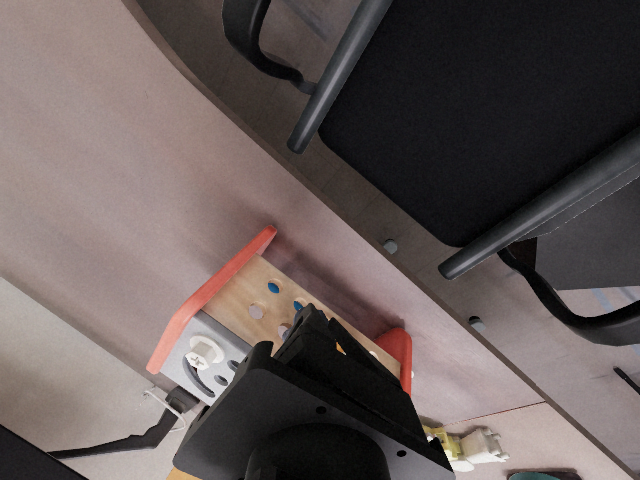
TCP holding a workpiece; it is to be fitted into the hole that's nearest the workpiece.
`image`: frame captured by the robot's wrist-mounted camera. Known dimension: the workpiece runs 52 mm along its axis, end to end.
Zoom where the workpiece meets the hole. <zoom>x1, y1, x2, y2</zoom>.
<zoom>250, 290, 350, 390</zoom>
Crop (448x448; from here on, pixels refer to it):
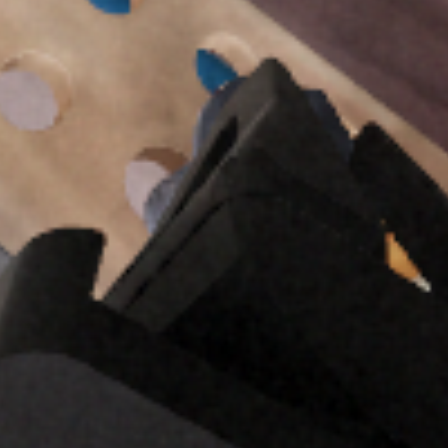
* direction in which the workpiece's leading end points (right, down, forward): [-0.54, 0.55, 0.63]
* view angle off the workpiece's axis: 30°
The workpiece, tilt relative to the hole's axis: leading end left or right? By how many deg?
left, 2°
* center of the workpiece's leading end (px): (172, 217)
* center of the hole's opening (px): (162, 185)
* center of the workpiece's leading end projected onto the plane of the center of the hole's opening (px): (170, 217)
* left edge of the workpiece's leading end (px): (141, 210)
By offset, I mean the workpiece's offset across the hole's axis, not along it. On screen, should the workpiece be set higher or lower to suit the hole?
higher
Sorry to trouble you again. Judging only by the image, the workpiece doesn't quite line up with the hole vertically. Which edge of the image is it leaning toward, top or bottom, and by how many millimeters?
Bottom, 6.3 mm
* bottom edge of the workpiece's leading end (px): (168, 253)
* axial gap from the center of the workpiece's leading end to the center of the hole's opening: 0.6 mm
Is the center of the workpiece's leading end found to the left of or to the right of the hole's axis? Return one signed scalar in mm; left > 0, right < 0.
-2.8
